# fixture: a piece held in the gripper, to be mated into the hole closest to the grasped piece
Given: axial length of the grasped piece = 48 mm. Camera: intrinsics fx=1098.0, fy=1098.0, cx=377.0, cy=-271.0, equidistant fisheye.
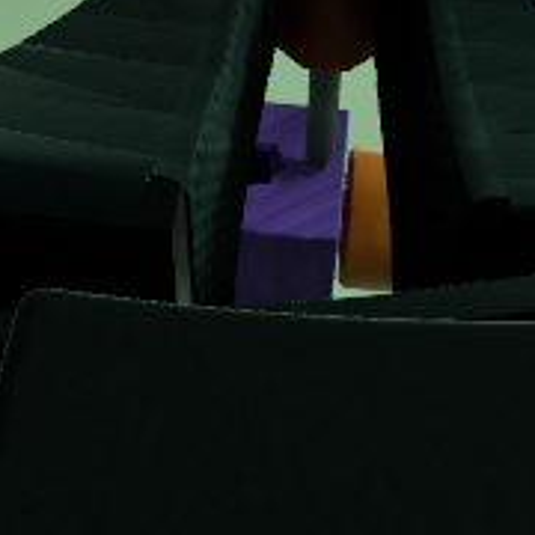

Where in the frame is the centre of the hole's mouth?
(256, 163)
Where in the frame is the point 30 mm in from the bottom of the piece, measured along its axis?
(330, 2)
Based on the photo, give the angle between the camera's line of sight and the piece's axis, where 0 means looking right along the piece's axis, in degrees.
41°
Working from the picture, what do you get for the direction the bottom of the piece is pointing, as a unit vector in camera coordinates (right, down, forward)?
[-0.08, 0.89, 0.44]
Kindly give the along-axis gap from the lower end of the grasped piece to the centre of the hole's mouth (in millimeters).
0.6 mm
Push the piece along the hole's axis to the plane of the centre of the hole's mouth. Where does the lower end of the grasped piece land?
(318, 168)
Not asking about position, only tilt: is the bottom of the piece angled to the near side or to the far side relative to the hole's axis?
Near side
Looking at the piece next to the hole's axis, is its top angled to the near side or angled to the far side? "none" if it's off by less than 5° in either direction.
Far side
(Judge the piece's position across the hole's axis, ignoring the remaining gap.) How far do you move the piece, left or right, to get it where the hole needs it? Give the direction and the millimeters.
8.5 mm left
